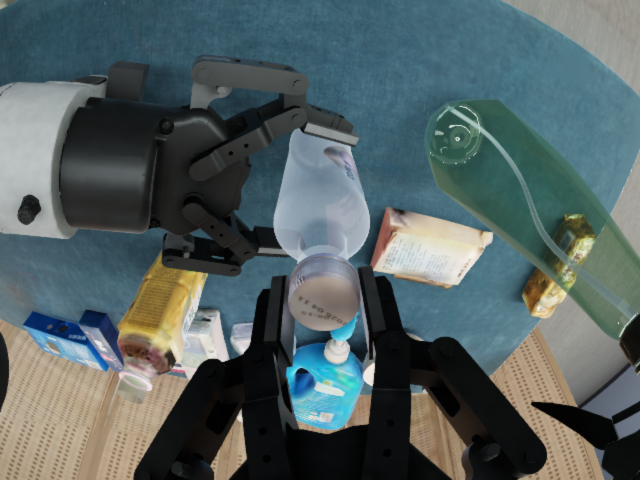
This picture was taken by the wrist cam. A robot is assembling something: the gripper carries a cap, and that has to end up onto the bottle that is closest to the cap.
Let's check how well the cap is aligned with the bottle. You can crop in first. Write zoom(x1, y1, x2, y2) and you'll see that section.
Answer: zoom(280, 210, 390, 320)
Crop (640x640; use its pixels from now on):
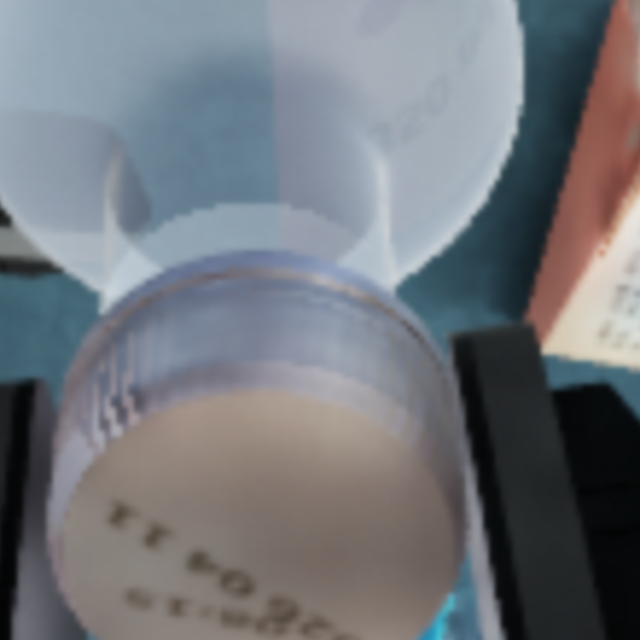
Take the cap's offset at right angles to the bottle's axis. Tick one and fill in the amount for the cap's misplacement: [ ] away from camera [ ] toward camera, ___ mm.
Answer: Away from camera, 5 mm
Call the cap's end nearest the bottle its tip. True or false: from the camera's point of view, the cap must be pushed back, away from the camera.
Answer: False
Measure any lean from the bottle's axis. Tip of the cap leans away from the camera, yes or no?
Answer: Yes
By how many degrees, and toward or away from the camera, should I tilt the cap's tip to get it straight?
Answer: 11 degrees, toward the camera.
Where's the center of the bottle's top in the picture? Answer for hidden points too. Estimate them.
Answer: [249, 320]
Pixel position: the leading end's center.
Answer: [258, 425]
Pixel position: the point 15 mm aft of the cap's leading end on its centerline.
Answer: [259, 532]
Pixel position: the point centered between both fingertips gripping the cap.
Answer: [261, 487]
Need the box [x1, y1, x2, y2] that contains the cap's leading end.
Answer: [60, 249, 456, 582]
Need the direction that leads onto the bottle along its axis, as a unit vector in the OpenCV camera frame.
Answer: [-0.02, -0.59, 0.81]
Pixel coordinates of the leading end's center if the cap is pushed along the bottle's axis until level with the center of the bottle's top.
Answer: [255, 363]
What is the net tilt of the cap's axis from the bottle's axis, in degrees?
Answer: 12°
